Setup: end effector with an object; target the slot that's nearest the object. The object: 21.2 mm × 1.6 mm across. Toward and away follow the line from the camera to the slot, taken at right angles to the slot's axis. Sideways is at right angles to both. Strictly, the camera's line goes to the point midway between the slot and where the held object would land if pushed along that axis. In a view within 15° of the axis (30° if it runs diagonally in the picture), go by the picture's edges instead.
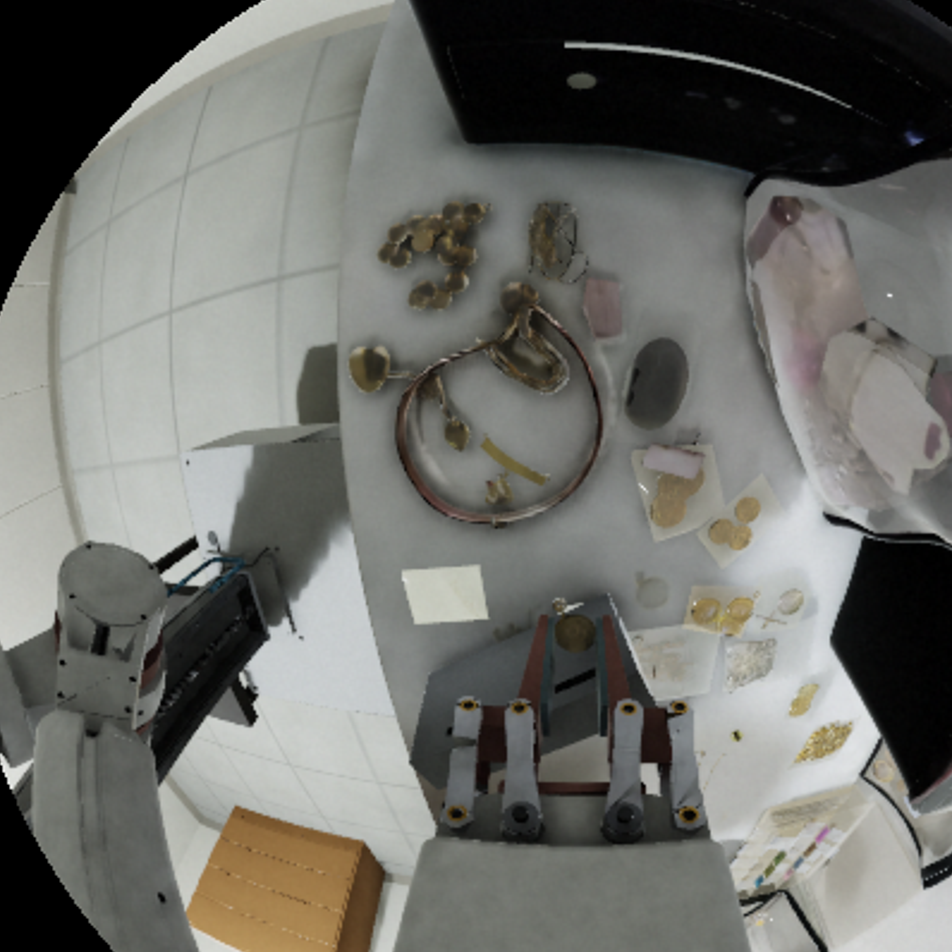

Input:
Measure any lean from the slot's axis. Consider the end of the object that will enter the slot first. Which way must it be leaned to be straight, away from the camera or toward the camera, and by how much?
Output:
Away from the camera, 7°
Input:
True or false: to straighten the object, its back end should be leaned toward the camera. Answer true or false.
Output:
true
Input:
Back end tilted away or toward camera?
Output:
away
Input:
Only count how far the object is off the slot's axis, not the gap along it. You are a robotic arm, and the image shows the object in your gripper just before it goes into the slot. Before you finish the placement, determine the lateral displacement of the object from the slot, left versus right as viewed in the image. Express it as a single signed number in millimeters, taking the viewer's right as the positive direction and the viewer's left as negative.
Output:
+11.0 mm
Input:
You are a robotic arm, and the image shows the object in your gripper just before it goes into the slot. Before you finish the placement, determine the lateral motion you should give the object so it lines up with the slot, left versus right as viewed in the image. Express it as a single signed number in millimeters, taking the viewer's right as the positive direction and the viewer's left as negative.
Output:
-11.0 mm
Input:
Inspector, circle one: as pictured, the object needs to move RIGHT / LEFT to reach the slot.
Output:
Left
